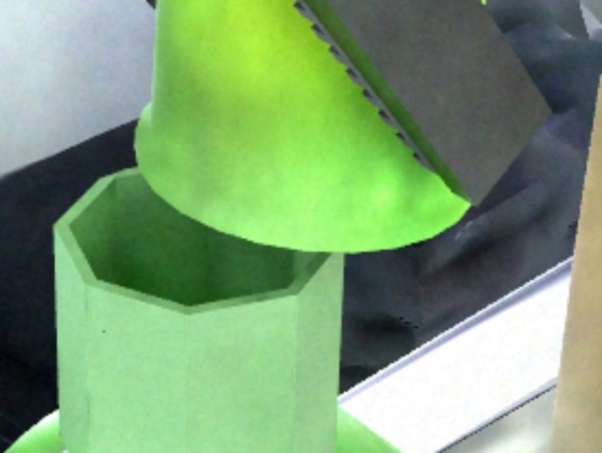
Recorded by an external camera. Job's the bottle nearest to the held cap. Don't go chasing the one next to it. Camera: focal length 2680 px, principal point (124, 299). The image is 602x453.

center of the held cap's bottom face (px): (306, 167)
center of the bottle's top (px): (199, 230)
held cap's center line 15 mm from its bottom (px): (317, 41)
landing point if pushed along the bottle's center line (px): (305, 203)
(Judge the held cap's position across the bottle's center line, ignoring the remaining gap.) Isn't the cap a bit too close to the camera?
No
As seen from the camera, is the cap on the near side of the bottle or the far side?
far
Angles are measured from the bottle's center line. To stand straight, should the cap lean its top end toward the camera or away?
toward
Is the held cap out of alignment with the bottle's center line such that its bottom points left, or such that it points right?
left
